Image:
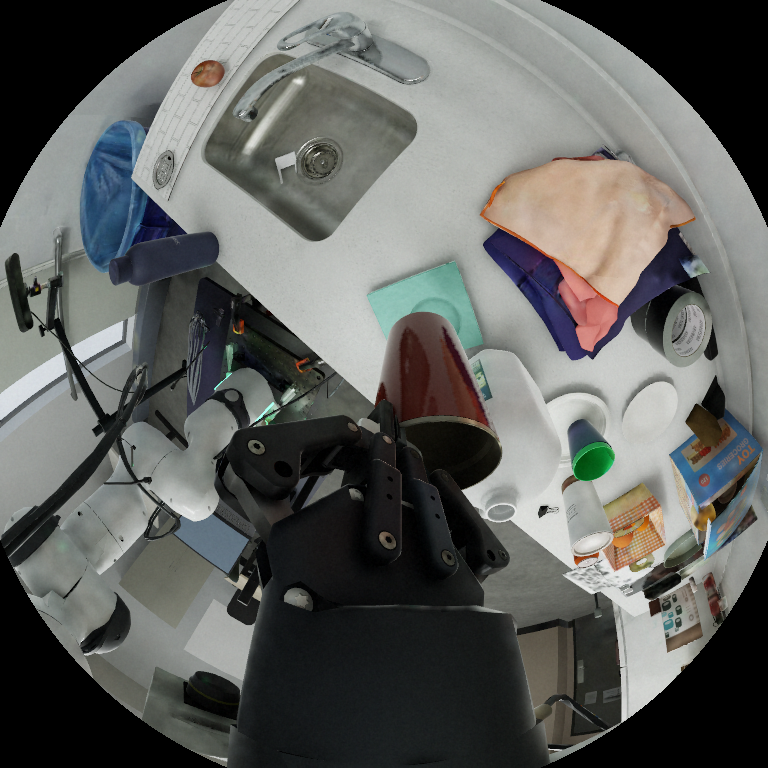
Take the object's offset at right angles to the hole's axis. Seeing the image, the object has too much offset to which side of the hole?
The left
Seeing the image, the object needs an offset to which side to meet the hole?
The right
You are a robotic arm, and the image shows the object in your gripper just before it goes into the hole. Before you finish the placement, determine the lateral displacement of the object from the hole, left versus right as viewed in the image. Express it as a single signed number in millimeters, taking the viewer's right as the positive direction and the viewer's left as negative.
-7.2 mm
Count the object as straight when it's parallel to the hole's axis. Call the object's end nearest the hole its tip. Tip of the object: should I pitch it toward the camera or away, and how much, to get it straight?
Away, 10°
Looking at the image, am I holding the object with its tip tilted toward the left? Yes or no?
Yes
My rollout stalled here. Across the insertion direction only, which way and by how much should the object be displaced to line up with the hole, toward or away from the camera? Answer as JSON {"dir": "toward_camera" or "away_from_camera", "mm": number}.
{"dir": "away_from_camera", "mm": 20.4}
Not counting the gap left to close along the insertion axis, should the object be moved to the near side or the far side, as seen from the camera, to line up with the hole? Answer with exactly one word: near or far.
far
